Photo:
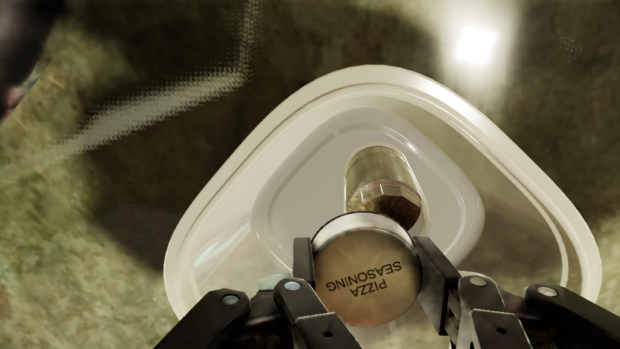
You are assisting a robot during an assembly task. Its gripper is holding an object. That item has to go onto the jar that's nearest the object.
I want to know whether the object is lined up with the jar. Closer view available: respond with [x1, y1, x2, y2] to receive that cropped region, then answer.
[200, 89, 460, 349]
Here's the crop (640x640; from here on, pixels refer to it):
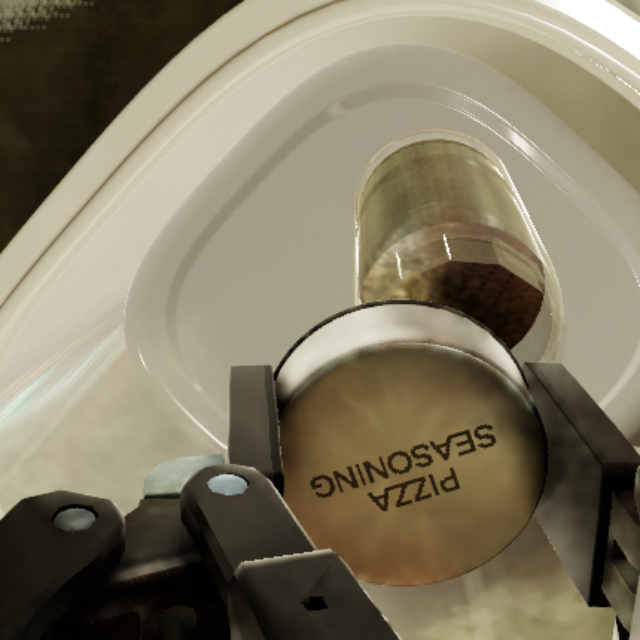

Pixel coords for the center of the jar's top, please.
(463, 347)

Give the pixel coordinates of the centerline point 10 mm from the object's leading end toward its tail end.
(403, 454)

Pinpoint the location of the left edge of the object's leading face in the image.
(263, 441)

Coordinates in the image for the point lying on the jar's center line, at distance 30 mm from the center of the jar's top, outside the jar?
(482, 435)

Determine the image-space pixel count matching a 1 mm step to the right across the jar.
5.5

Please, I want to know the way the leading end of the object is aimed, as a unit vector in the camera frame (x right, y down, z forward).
[0.01, -0.31, 0.95]

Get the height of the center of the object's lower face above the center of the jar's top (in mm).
22.5 mm

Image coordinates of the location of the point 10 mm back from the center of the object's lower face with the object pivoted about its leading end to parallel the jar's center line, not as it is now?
(398, 455)

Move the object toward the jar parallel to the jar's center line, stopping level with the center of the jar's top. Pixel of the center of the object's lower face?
(392, 358)

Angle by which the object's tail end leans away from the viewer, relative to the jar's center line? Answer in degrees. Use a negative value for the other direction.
-0.6

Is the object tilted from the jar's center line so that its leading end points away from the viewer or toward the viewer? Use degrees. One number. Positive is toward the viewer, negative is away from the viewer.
-0.6

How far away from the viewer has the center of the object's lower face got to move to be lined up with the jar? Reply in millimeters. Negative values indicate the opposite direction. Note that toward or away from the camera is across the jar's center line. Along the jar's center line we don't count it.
-0.5

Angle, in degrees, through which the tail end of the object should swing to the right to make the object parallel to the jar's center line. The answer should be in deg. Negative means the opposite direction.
-4.6

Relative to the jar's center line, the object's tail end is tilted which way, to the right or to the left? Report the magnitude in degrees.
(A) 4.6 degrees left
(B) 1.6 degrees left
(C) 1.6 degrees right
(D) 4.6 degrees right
D

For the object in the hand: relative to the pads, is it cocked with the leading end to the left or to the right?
Right

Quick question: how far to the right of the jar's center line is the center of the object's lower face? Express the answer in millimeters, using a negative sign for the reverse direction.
-13.4

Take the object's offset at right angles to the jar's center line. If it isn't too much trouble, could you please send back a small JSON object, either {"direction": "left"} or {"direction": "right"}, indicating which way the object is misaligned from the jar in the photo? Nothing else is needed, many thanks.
{"direction": "left"}
